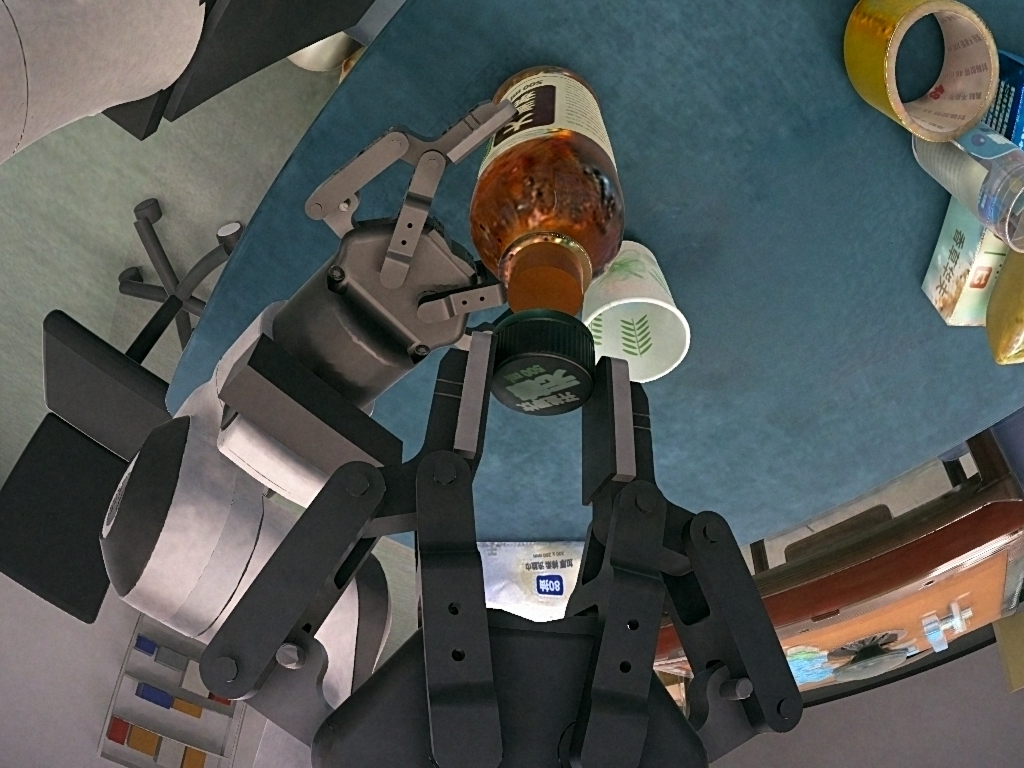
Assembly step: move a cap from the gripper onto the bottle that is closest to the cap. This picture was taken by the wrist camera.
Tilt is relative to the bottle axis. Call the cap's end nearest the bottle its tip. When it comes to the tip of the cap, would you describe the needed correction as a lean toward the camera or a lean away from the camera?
Away
